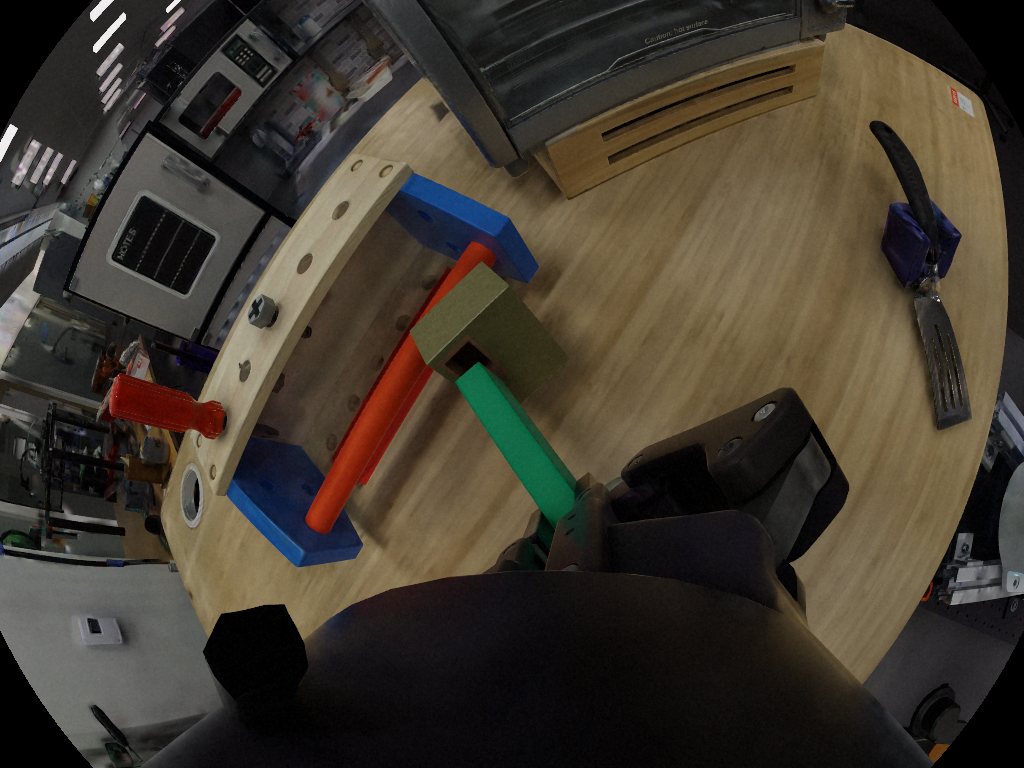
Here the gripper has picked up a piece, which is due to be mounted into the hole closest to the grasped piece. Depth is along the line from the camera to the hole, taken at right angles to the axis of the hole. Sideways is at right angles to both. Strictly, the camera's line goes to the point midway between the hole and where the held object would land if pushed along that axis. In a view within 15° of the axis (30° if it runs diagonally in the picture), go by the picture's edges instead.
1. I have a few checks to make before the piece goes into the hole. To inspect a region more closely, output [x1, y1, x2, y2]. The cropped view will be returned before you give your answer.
[360, 250, 640, 530]
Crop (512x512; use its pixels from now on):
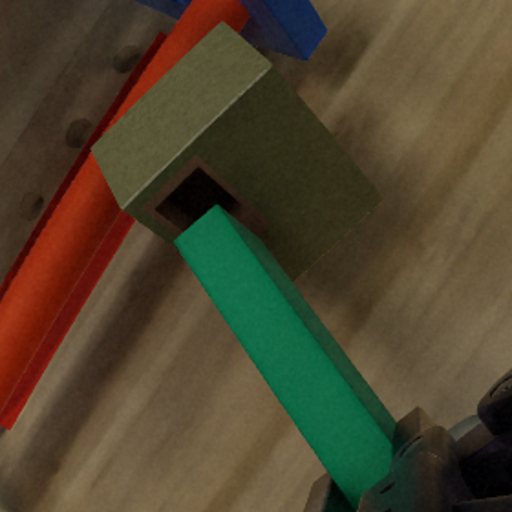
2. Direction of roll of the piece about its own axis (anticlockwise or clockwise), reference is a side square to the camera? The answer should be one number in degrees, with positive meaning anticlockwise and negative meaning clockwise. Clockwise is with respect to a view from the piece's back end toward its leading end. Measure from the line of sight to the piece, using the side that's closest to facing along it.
10
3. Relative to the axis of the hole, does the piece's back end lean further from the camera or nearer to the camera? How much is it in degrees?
15 degrees further
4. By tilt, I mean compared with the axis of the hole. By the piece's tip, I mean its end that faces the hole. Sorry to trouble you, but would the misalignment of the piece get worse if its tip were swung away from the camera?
No
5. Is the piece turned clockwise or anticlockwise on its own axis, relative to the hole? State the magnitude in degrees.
2 degrees clockwise
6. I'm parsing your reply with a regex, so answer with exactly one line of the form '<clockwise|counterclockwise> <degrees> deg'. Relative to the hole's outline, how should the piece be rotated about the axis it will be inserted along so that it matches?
counterclockwise 2 deg
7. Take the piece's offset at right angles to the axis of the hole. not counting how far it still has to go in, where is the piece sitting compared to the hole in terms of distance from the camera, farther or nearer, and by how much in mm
farther, 5 mm
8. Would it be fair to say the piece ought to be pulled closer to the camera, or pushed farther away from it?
pulled
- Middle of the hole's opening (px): (210, 216)
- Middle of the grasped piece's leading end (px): (218, 239)
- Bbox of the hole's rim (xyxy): [153, 166, 261, 260]
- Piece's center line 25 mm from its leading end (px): (268, 310)
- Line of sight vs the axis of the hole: 42 degrees
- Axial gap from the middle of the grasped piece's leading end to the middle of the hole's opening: 4 mm
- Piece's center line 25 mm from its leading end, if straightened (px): (258, 299)
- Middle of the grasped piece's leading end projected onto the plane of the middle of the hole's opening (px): (212, 230)
